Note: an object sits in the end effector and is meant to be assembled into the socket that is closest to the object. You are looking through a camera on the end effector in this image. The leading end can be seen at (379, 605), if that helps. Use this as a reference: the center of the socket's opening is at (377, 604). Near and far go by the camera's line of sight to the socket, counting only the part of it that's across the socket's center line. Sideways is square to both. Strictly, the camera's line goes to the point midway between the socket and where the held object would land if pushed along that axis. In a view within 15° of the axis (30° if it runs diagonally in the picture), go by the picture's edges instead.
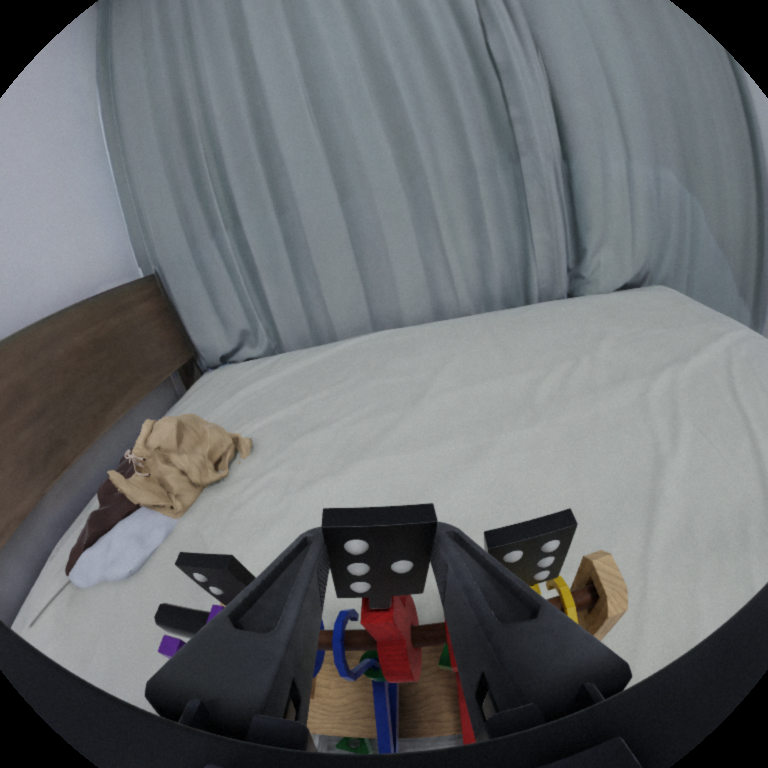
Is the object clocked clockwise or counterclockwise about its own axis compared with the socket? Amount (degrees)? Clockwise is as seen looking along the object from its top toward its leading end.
counterclockwise, 5°
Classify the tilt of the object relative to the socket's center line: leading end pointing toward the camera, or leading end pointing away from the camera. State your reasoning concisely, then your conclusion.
Leading end at (379, 605)
50 mm back along its center line: (379, 531)
If it were straight, that would be at (335, 533)
The difference has a component of 16.3 px toward the camera
At about 2.67 px/mm, that's 16.3 / 2.67 = 6.1 mm
Its top leans asin(6.1 / 50) = 7° that way, so its leading end points away from the camera
Final answer: away
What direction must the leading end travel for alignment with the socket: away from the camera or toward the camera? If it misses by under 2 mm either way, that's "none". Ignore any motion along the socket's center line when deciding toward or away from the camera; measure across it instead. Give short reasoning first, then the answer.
Leading end at (379, 605), socket at (377, 604)
Gap along the axis ≈ 11.6 mm
Pushed straight in, it lands at (387, 616)
Its miss has a component of 15.0 px toward the camera
Scale that way ≈ 2.01 px/mm
Offset = 15.0 / 2.01 = 7.5 mm
Final answer: away
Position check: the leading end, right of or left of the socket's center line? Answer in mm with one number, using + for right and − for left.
0.8
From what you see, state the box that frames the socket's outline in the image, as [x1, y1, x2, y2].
[365, 596, 388, 612]
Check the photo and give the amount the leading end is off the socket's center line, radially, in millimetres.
7.5 mm
